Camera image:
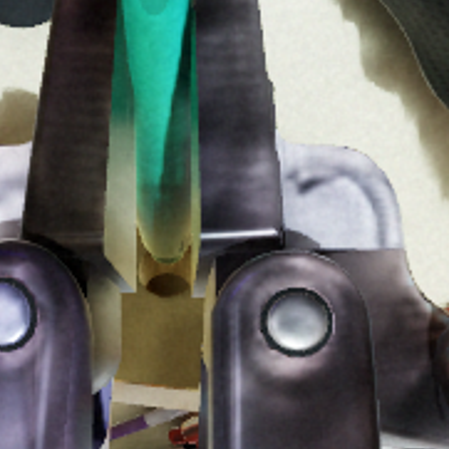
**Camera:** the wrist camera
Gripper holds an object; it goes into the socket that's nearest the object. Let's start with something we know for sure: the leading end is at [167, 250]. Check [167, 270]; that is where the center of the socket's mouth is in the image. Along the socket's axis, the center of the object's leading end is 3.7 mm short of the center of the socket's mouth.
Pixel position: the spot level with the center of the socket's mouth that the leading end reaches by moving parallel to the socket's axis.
[167, 255]
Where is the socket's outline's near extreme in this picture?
[167, 297]
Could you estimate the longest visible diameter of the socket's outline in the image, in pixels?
58 px
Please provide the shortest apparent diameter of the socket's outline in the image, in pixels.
53 px
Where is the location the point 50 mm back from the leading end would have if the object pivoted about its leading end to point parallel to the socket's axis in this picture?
[164, 132]
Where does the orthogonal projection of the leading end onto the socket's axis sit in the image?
[167, 265]
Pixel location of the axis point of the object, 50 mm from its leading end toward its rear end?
[163, 131]
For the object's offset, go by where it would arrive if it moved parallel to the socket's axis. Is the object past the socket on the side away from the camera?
Yes
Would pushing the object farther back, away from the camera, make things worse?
Yes
